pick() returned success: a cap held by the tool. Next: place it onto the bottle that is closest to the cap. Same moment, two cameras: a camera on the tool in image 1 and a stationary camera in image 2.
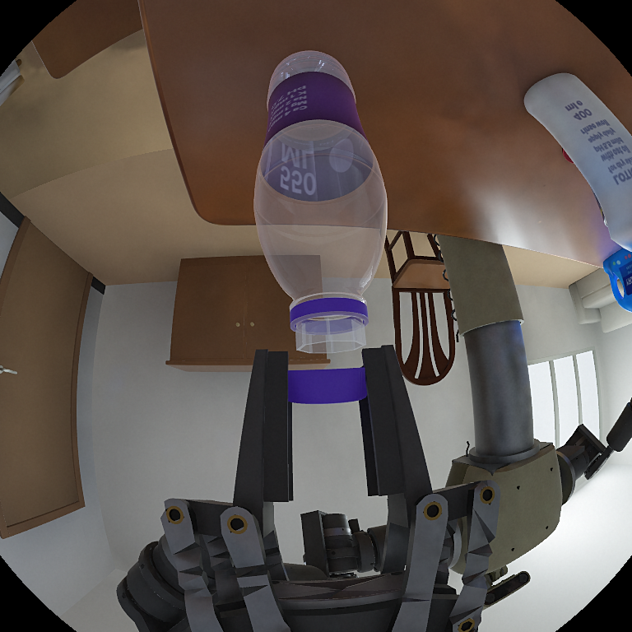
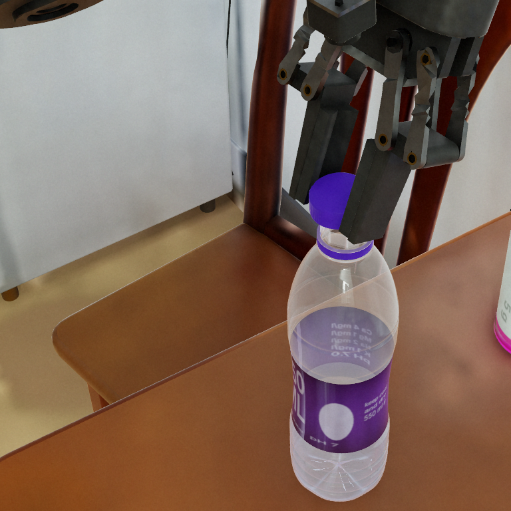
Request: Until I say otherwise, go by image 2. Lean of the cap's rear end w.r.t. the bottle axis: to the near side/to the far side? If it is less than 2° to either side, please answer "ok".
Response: Near side
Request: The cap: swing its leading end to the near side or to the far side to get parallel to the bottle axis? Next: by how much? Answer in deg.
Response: Near side, 3.4°
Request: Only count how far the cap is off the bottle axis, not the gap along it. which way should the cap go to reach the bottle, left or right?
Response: right
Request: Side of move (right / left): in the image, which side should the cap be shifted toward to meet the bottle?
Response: Right
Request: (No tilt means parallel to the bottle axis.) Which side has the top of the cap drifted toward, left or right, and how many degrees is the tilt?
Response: Left, 5.0°
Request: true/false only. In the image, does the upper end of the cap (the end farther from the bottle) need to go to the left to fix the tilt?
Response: false
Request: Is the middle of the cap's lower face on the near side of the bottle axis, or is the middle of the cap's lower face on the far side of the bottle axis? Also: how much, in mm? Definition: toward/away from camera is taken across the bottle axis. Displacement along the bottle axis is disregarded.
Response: Far side, 1 mm
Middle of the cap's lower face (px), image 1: (325, 369)
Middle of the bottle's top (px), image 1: (331, 347)
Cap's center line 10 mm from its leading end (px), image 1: (326, 394)
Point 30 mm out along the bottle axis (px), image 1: (335, 424)
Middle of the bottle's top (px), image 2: (345, 220)
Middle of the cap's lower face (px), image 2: (340, 207)
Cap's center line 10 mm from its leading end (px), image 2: (338, 194)
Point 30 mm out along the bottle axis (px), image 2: (347, 177)
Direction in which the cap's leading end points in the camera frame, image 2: [0.13, 0.68, 0.72]
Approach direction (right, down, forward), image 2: [0.04, 0.72, 0.69]
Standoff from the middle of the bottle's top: 8 mm
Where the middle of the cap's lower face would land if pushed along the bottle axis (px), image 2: (339, 219)
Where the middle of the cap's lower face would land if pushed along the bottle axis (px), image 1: (324, 348)
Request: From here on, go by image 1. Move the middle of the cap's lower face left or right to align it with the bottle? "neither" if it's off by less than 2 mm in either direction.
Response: Right
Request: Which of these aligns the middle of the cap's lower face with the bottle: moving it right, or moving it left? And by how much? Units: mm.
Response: Right, 3 mm
